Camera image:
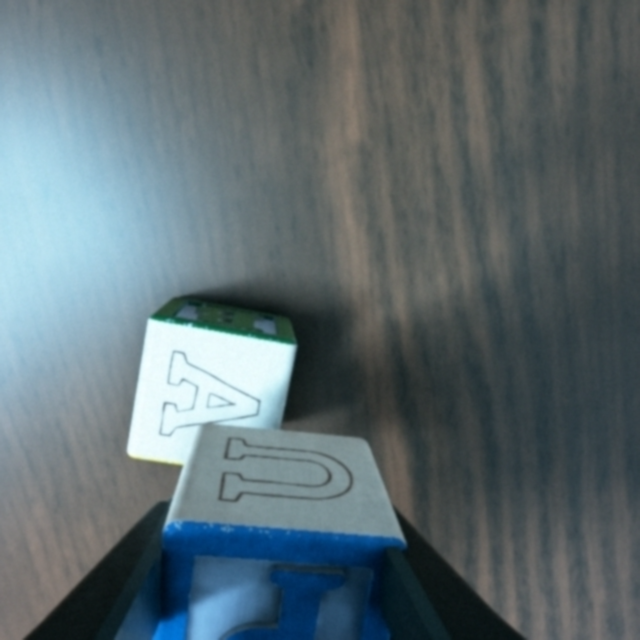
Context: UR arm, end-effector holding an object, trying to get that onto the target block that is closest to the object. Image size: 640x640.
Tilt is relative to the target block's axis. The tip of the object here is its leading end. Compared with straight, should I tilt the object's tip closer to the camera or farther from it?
Farther from the camera.
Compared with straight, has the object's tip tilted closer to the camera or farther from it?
Closer to the camera.
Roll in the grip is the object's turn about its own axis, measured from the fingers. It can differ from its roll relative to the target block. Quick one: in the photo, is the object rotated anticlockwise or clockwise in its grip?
It's rotated clockwise in its grip.
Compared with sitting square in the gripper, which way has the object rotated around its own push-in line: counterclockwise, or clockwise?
It has rotated clockwise, by 6 degrees.
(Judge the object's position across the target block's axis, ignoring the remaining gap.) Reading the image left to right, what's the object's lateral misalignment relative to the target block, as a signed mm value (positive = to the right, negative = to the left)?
+13.8 mm
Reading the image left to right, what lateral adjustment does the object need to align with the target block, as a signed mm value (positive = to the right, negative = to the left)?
-13.8 mm
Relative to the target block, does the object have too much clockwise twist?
No.
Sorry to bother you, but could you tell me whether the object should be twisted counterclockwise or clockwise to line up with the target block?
Clockwise
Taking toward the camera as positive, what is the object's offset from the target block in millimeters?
-12.9 mm
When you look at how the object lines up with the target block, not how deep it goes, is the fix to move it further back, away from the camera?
No
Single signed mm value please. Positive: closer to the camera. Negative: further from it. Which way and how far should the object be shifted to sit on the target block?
12.9
